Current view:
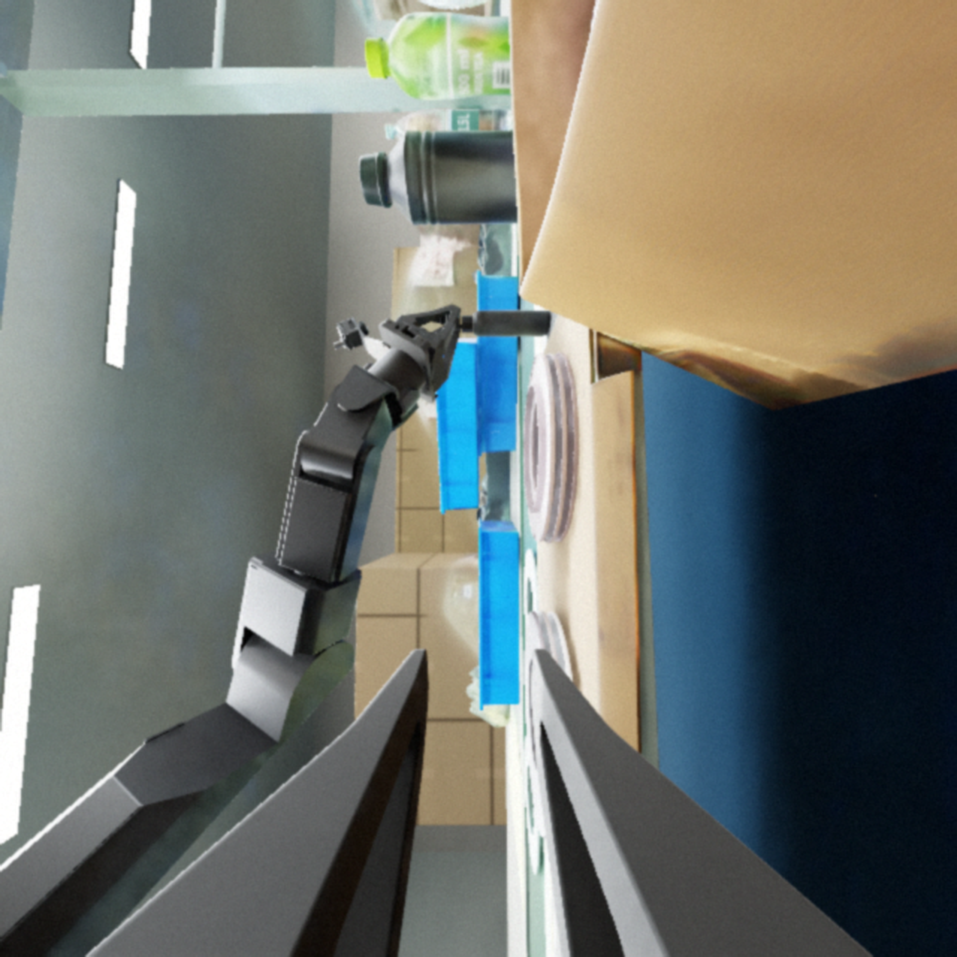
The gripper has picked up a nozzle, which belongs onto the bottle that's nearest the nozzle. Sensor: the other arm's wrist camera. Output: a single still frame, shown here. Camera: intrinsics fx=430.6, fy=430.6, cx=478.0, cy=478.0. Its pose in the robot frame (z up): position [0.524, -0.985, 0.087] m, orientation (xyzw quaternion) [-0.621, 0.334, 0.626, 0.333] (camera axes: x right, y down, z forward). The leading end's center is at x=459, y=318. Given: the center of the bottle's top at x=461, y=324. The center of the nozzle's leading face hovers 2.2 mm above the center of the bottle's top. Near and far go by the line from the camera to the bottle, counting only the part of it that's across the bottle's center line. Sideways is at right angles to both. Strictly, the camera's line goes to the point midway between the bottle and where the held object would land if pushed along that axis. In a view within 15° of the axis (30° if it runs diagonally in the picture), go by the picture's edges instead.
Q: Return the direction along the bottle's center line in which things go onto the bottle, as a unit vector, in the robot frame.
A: [0.00, 0.00, -1.00]
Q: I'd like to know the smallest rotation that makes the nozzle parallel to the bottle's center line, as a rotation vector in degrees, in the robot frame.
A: [-1, 0, 0]
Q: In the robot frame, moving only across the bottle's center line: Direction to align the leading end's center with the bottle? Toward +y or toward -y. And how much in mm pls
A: Can't tell exactly from this view: probably between 24.0 mm -y and 6.0 mm +y. A closer look or another angle would help.
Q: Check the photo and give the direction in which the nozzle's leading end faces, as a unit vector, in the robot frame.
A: [0.00, 0.02, -1.00]
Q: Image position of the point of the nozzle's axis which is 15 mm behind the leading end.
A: x=448, y=318
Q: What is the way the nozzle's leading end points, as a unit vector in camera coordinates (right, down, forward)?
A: [1.00, -0.01, 0.01]
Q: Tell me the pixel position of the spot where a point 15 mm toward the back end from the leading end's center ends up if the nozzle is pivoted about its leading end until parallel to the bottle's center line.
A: x=448, y=319
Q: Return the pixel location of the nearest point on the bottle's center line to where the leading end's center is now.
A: x=459, y=324
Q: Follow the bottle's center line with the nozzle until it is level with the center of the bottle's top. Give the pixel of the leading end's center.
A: x=461, y=318
